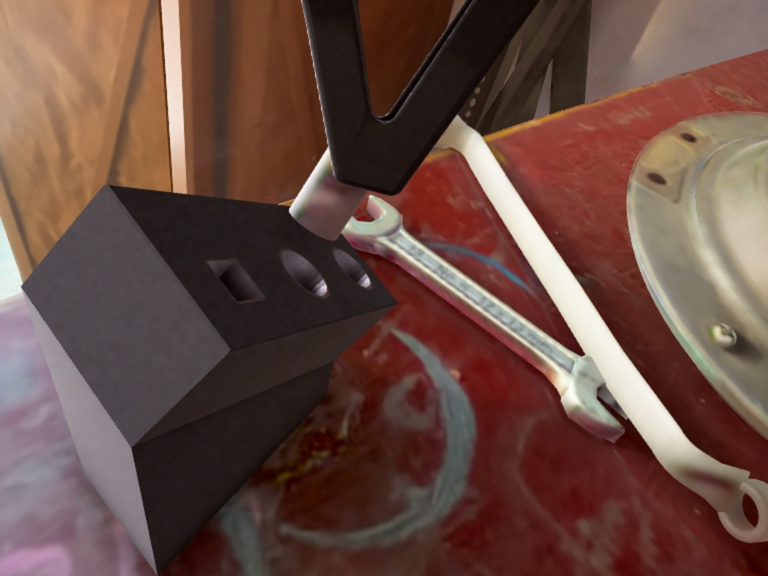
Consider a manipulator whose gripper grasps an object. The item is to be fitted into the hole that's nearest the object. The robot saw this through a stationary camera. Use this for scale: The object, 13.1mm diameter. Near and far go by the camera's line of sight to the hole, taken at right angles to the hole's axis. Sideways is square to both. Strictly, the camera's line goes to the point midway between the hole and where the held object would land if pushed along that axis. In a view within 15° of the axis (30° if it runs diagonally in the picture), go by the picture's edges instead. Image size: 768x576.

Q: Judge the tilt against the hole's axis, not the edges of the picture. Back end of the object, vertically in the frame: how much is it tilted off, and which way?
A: 11.2°, up
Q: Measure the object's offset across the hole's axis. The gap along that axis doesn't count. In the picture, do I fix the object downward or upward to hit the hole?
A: Fix it downward in the picture.
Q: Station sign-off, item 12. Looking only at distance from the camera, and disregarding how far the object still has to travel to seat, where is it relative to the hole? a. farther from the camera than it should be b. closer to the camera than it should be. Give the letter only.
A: a
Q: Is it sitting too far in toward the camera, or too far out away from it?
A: Too far out away from it
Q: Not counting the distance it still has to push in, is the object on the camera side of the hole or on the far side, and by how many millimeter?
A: On the far side, 4 mm.
